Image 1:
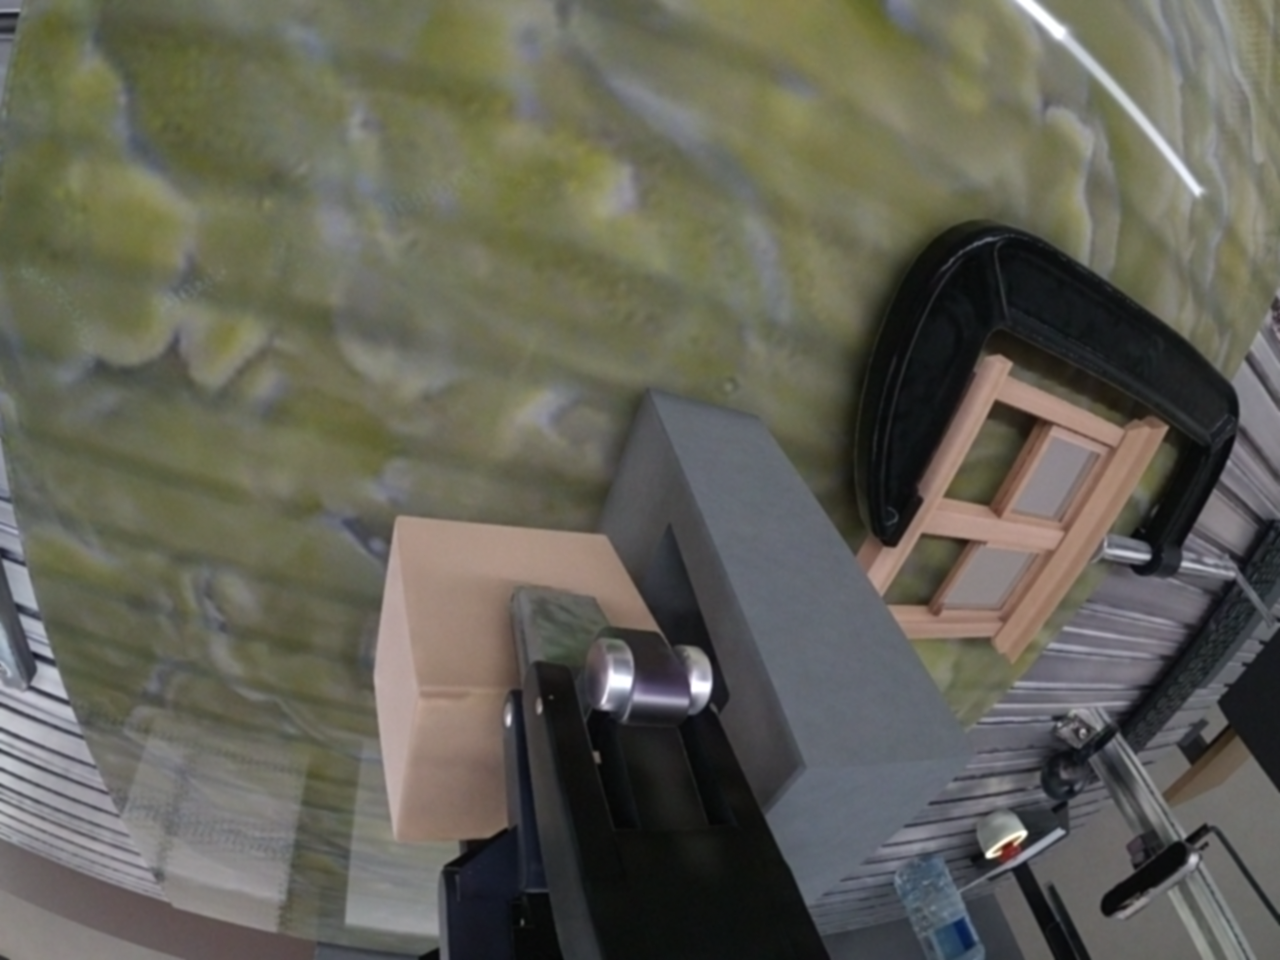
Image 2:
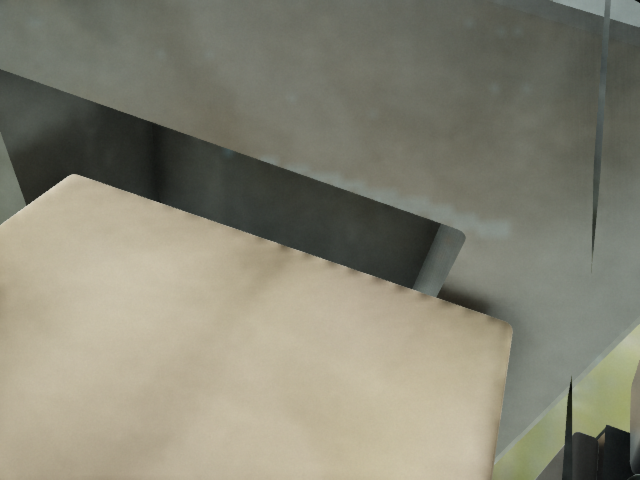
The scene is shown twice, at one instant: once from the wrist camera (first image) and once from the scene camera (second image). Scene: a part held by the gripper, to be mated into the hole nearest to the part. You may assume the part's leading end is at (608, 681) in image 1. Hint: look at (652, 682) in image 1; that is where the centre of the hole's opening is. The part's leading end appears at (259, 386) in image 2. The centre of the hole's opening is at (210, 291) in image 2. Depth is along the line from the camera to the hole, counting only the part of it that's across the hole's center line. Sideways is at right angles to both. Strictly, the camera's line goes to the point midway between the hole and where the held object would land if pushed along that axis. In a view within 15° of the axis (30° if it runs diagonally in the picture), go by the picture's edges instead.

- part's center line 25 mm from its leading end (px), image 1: (524, 682)
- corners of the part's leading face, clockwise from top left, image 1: (606, 533), (694, 683), (611, 826), (552, 678)
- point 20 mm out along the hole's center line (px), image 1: (578, 675)
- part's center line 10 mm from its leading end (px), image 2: (231, 437)
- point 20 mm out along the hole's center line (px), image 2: (143, 404)
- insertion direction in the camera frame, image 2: [0.33, -0.70, 0.63]
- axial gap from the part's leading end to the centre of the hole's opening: 7 mm
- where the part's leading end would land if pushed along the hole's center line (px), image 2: (276, 349)
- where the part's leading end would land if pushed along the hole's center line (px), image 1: (632, 683)
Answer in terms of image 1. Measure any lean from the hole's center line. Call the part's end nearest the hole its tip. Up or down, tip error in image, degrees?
Up 7°
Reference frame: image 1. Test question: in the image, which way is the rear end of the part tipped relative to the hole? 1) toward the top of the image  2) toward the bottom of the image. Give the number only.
2
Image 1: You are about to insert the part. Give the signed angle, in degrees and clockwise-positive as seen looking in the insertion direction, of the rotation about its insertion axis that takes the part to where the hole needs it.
+4°
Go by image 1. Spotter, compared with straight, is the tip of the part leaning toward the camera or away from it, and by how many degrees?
Away from the camera, 9°
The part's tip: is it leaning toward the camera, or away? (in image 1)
away
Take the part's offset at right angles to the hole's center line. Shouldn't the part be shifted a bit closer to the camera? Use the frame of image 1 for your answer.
Yes
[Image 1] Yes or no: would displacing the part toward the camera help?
Yes
